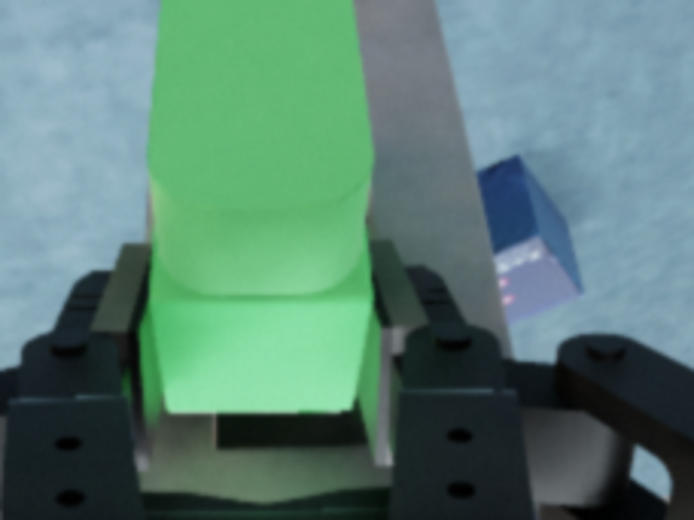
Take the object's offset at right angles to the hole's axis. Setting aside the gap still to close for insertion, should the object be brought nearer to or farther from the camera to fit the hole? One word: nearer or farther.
nearer
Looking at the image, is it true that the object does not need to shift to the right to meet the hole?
No
